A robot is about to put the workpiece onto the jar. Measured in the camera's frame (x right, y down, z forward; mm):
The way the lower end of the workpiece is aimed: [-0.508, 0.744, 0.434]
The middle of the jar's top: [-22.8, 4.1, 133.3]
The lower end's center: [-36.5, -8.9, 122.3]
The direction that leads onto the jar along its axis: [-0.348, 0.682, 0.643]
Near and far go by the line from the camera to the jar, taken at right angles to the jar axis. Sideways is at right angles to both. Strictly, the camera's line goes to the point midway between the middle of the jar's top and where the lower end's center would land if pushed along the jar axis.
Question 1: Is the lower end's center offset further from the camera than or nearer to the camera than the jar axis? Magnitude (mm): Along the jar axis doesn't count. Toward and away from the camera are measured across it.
0.4 mm further
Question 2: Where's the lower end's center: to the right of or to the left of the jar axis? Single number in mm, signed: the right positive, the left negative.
-18.7
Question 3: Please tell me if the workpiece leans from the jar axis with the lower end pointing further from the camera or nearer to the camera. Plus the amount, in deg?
11.6 degrees nearer
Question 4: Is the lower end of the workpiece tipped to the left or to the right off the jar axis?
left
